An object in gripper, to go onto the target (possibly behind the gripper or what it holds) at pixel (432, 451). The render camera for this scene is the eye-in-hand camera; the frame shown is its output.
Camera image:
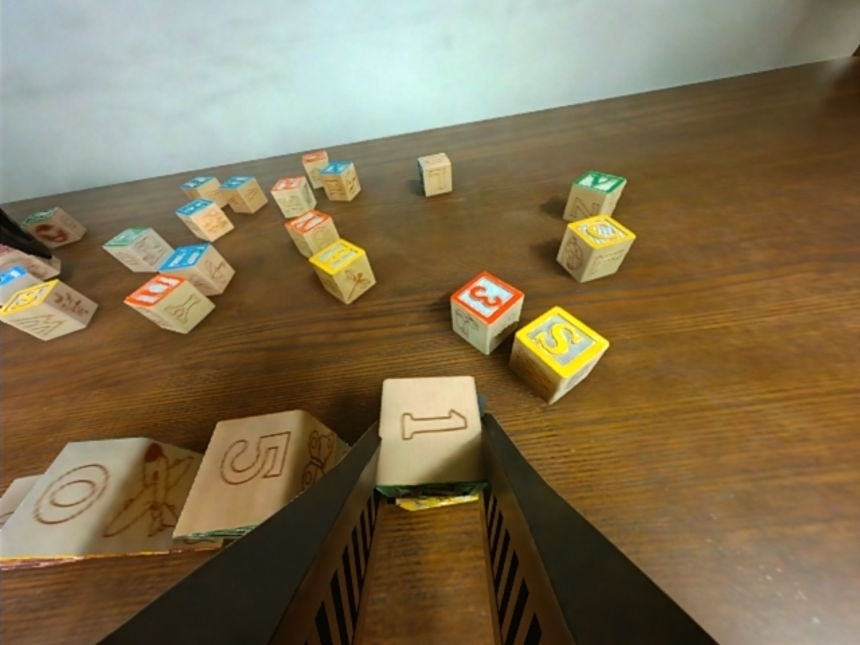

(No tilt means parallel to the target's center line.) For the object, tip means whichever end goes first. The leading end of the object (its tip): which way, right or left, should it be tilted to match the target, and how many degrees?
Right, 6°
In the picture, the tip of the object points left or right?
left
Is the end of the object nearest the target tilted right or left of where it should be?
left
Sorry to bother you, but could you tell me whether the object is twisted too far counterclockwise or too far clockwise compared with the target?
Clockwise
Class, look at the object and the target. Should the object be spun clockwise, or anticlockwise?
anticlockwise
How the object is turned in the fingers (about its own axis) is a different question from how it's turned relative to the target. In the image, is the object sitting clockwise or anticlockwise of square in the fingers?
anticlockwise
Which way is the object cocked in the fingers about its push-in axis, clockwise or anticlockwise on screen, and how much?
anticlockwise, 2°
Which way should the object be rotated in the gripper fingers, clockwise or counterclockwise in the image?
Clockwise
